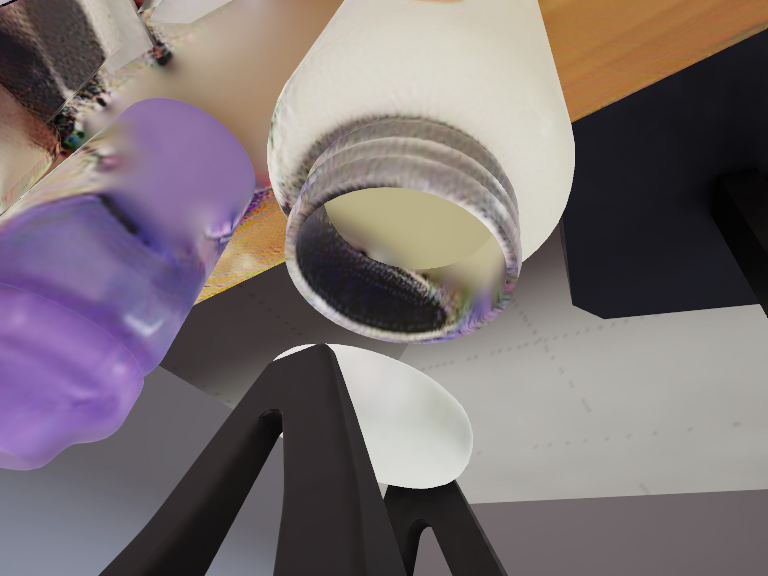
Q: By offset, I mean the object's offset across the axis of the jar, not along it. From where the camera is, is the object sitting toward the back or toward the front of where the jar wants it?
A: back
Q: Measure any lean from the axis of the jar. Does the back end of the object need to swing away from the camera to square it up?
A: No
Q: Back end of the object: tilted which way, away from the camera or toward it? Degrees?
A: Away from the camera, 6°
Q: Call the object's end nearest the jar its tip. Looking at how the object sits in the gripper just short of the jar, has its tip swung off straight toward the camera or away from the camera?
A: Its tip has swung 6° toward the camera.
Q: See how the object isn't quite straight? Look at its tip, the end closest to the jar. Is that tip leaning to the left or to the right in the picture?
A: Right
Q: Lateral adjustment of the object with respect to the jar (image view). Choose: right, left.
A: Right
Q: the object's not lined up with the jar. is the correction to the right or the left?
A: to the right
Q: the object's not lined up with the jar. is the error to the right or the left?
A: to the left
